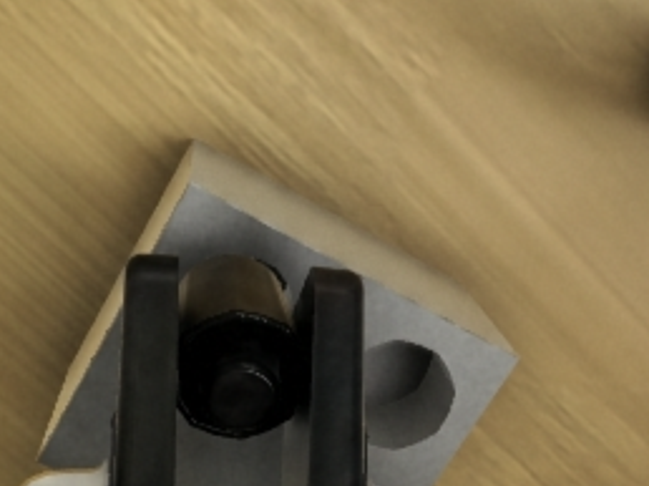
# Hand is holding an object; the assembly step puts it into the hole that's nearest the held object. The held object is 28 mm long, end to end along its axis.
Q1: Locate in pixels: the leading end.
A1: x=229, y=304
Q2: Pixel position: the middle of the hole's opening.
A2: x=234, y=312
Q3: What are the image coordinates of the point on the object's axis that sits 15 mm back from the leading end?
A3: x=235, y=350
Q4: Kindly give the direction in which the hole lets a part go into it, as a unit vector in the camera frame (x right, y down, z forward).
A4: [-0.03, -0.30, 0.95]
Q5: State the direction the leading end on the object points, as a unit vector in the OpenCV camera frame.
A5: [-0.07, -0.39, 0.92]
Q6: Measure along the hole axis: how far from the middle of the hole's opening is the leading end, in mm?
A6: 7 mm
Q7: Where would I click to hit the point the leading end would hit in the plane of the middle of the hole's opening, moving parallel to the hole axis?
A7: x=228, y=288
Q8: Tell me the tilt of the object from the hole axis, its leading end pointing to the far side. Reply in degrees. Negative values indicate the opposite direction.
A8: -5.3
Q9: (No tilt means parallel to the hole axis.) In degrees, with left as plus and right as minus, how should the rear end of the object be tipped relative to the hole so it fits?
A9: +1.8°
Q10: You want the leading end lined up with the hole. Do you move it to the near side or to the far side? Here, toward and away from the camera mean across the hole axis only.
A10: Far side
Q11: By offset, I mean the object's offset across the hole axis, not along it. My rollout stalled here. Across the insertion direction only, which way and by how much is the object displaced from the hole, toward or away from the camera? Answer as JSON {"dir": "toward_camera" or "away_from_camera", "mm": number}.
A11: {"dir": "toward_camera", "mm": 4}
